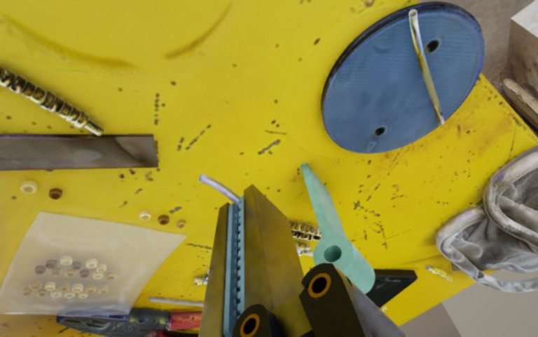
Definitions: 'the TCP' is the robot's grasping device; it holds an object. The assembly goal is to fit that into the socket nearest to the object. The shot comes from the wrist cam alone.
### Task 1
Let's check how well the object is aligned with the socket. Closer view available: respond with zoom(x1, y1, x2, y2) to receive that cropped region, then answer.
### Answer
zoom(270, 220, 370, 320)
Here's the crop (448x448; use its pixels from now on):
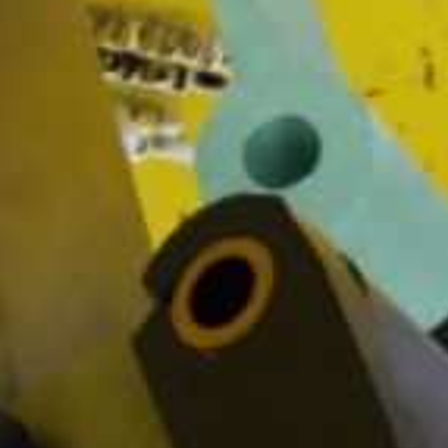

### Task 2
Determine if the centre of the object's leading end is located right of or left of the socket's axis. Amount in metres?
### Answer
0.0072 m left

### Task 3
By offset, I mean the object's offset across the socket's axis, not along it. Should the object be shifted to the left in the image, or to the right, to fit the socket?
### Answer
It should be shifted to the right.

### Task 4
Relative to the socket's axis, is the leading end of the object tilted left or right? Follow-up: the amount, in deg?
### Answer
Unclear from this view: somewhere between 17 degrees left and 21 degrees right. I'd look again from closer, or from another side.

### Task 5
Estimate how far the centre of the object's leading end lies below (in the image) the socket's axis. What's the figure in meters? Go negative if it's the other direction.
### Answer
0.0069

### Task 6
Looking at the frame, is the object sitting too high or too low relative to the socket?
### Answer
Too low

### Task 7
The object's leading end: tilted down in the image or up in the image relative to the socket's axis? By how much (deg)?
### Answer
Hard to tell from this view: somewhere between 5 degrees down and 43 degrees down. I'd look again from closer, or from another side.
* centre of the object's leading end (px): (132, 146)
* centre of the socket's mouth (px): (281, 152)
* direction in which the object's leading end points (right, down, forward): [0.67, 0.61, 0.43]
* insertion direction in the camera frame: [0.46, 0.50, 0.73]
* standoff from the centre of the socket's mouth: 0.0250 m
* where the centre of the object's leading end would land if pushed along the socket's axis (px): (224, 223)
